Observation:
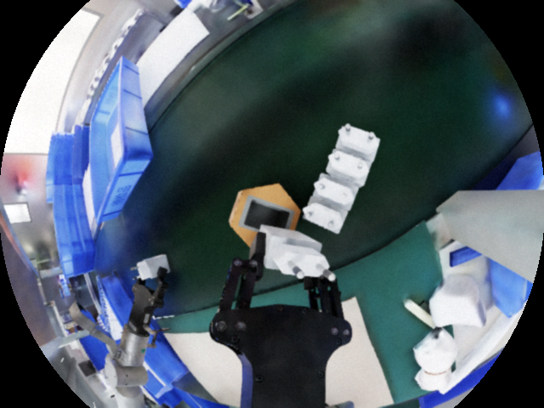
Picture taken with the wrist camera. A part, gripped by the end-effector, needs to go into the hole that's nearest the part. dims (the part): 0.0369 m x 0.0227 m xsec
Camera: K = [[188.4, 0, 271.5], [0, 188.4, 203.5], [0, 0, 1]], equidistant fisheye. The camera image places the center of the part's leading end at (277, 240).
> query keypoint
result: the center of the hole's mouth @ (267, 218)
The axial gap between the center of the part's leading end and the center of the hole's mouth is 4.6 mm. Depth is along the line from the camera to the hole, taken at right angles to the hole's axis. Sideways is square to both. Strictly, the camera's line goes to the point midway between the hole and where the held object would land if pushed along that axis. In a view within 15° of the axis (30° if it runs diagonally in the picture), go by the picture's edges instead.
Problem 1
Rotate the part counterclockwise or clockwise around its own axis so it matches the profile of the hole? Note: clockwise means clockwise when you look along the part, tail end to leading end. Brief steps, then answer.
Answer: Across its leading end, its midline runs from (275, 251) to (280, 227)
Matched to the hole, that would run from (273, 251) to (281, 228)
So it's rolled about 7° counterclockwise
Final answer: Clockwise
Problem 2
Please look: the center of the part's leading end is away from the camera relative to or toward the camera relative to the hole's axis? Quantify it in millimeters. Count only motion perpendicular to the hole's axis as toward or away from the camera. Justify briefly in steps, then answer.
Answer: Leading end at (277, 240), hole at (267, 218)
Gap along the axis ≈ 4.6 mm
Pushed straight in, it lands at (276, 239)
Its miss has a component of 17.7 px away from the camera
Scale that way ≈ 1.04 px/mm
Offset = 17.7 / 1.04 = 17.0 mm
Final answer: 17.0 mm away
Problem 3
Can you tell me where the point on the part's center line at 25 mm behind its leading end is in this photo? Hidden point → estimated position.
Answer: (285, 247)
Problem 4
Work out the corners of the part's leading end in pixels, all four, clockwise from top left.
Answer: (260, 224), (299, 231), (293, 254), (255, 248)
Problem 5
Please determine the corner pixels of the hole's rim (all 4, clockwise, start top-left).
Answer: (252, 199), (290, 212), (282, 236), (243, 224)
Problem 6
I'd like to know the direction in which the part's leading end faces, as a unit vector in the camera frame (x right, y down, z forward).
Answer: [-0.21, -0.04, 0.98]
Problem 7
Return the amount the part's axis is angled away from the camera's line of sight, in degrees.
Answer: 19
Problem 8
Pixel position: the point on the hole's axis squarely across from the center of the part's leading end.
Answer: (268, 218)
